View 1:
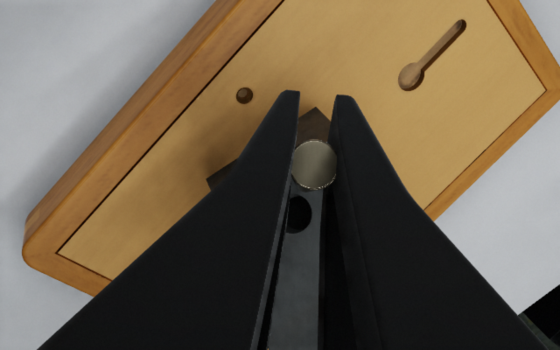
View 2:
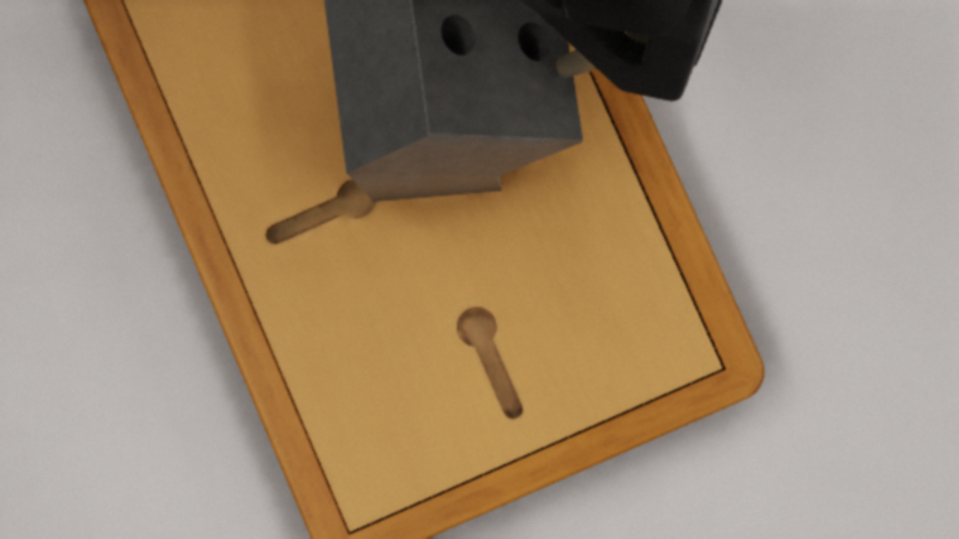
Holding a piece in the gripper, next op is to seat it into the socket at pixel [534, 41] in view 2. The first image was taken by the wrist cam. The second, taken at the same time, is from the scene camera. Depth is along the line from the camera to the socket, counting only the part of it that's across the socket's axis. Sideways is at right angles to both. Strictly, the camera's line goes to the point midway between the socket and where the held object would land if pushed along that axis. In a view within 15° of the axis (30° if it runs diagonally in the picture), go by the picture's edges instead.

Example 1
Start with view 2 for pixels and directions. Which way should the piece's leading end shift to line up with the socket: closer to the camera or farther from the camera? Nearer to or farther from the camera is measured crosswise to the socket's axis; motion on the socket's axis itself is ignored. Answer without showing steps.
closer
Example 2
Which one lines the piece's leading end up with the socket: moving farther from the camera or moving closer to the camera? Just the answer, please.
closer
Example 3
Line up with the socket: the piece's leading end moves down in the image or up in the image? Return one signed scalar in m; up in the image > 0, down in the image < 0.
0.0079
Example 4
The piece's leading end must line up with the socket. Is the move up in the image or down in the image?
up
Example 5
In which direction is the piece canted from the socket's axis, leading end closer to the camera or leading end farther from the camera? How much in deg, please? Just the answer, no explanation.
farther, 4°
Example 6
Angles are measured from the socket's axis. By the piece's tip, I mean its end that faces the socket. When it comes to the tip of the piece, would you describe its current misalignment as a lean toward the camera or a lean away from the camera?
Away
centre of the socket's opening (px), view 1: (292, 213)
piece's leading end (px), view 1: (305, 181)
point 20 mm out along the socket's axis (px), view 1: (283, 214)
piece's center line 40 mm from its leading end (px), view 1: (314, 164)
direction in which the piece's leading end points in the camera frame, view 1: [0.02, 0.07, 1.00]
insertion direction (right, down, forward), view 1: [0.10, 0.06, 0.99]
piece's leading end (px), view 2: (564, 66)
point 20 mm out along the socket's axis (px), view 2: (592, 13)
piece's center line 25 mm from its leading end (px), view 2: (637, 41)
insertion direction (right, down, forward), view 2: [-0.60, 0.21, 0.77]
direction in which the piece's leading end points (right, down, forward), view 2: [-0.58, 0.13, 0.80]
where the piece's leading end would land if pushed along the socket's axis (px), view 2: (554, 71)
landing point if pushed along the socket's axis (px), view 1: (306, 181)
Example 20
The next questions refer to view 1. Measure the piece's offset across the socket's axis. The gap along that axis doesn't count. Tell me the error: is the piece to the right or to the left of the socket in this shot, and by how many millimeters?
To the right, 3.4 millimeters
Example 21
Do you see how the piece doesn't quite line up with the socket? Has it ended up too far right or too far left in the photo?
It's ended up too far right.
